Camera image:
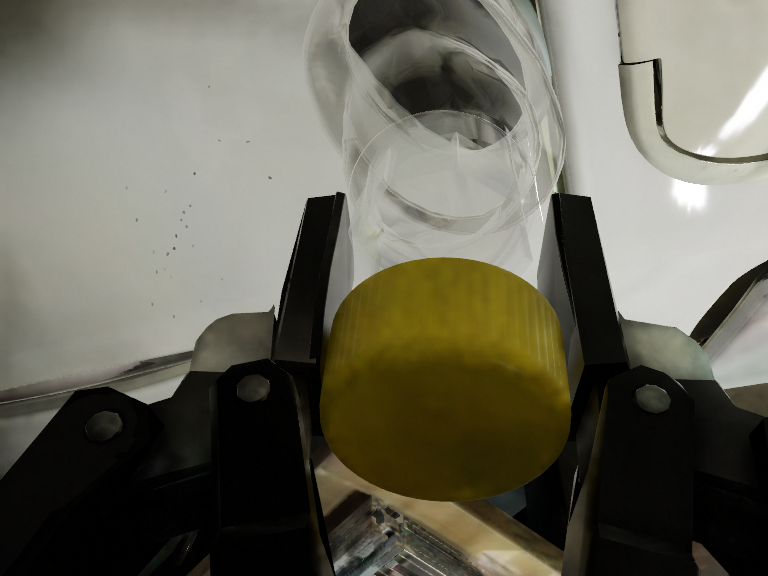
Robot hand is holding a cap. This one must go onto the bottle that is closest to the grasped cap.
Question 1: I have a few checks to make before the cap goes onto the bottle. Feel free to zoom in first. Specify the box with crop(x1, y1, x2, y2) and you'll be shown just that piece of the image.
crop(260, 80, 720, 540)
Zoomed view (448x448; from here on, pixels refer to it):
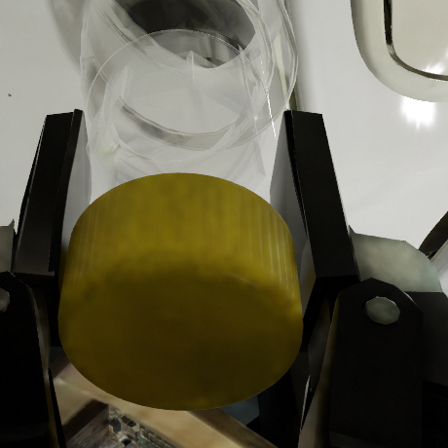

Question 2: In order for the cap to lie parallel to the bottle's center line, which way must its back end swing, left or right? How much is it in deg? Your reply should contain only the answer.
0°

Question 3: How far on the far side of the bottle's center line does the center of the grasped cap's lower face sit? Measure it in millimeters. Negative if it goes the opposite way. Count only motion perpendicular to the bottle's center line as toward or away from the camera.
11.1

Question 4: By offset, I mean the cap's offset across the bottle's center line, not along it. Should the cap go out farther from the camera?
No

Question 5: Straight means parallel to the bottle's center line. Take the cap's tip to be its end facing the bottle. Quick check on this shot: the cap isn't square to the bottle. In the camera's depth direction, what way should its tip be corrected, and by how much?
Away from the camera, 13°

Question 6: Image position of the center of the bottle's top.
(175, 163)

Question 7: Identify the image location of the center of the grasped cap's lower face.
(180, 258)

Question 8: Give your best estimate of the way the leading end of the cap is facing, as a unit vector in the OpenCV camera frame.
[0.07, -0.66, 0.75]

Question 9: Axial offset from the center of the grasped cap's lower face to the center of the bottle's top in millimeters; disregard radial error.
11.3 mm

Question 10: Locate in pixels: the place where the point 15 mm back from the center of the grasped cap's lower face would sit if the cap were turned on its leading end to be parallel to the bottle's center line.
(180, 317)

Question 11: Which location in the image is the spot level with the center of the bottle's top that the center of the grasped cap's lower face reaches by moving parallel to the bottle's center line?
(180, 222)

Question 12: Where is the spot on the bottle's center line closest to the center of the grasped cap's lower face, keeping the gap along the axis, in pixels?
(175, 195)
